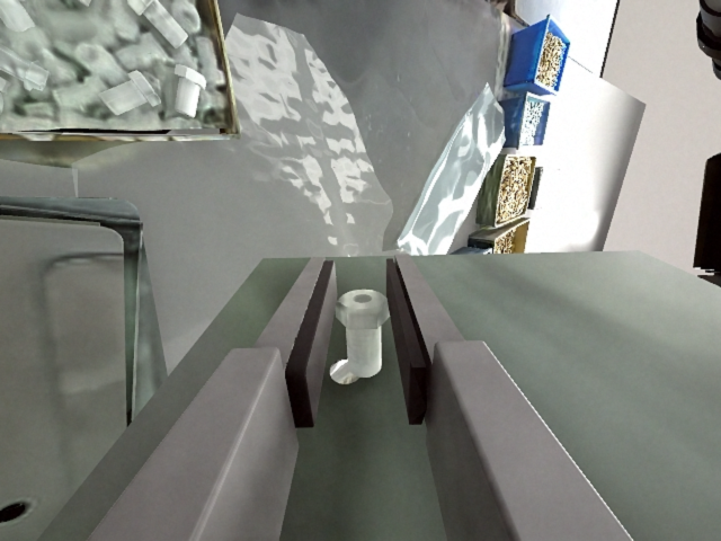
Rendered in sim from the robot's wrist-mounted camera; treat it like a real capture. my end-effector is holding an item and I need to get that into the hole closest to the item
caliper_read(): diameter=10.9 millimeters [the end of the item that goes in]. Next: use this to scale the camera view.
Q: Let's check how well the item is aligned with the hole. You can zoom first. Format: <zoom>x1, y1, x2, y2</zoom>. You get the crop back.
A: <zoom>310, 290, 450, 430</zoom>
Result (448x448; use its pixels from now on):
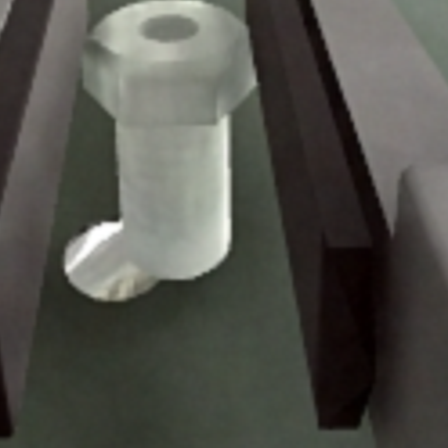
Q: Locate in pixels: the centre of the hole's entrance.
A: [116, 256]
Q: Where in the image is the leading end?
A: [176, 245]
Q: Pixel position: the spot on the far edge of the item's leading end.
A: [172, 212]
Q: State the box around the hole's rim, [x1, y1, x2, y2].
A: [64, 216, 169, 300]
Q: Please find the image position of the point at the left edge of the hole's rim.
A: [63, 259]
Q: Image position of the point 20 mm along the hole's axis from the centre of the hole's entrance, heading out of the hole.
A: [104, 111]
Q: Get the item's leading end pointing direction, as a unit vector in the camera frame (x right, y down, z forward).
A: [0.03, 0.94, 0.33]
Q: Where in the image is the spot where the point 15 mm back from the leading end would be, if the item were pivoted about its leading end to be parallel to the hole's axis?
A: [172, 135]
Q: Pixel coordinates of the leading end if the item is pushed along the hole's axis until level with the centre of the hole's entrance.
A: [177, 270]
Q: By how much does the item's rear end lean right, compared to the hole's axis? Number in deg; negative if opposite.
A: 0
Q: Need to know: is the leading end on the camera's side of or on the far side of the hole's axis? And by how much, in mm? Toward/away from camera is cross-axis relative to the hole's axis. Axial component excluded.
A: 3 mm to the camera's side
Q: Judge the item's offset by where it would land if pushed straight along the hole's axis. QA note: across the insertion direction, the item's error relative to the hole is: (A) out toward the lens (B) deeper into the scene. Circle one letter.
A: A
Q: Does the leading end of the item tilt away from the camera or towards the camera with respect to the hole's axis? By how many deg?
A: 9° towards
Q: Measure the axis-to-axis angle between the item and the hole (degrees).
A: 9
